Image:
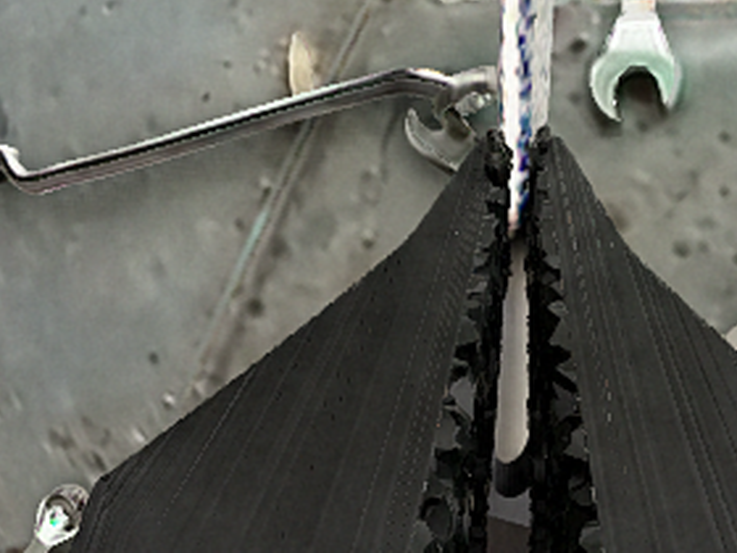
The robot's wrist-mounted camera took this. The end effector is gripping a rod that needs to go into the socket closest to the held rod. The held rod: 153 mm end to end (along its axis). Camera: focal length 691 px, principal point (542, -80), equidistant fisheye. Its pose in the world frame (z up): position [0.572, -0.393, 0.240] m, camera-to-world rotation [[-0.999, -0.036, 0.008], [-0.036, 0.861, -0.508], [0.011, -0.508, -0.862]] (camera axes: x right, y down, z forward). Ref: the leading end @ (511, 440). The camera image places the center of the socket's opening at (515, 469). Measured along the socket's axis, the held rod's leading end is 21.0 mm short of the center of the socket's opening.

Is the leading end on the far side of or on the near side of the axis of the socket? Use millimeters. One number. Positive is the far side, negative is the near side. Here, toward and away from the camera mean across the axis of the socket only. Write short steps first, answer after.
Leading end at (511, 440), socket at (515, 469)
Gap along the axis ≈ 21.0 mm
Pushed straight in, it lands at (511, 480)
Its miss has a component of 11.2 px to the near side
Scale that way ≈ 3.36 px/mm
Offset = 11.2 / 3.36 = 3.3 mm
So: -3.3

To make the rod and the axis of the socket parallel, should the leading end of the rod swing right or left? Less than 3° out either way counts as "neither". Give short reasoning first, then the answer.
Leading end at (511, 440)
50 mm back along its center line: (516, 298)
If it were straight, that would be at (513, 300)
The difference has a component of 3.6 px right
At about 5.89 px/mm, that's 3.6 / 5.89 = 0.6 mm
Its tail end leans asin(0.6 / 50) = 1° that way, so its leading end points left
So: neither

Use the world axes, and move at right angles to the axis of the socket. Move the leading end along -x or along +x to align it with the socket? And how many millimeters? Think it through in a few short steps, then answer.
Move right ≈ 0.9 mm, along [-1.00, -0.03, -0.03]
Move to the far side ≈ 3.3 mm, along [0.04, -0.74, -0.68]
x: 0.9 × -1.0 + 3.3 × 0.04 = -0.8 mm
So: -x, 0.8 mm

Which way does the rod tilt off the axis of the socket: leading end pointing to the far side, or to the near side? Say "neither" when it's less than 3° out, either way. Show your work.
If it were straight, the rod would be seen about 30° from end-on
It's seen about 30° from end-on
Its tail end leans 30 - 30 = 0°
So: neither

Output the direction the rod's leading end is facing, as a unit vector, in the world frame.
[0.01, 0.68, -0.73]

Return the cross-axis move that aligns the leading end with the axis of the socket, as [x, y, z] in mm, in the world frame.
[-0.7, -2.5, -2.3]

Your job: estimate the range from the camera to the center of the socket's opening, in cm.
18.4 cm

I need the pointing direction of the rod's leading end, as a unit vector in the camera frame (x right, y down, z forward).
[-0.04, 0.96, 0.29]

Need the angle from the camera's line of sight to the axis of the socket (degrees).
28°
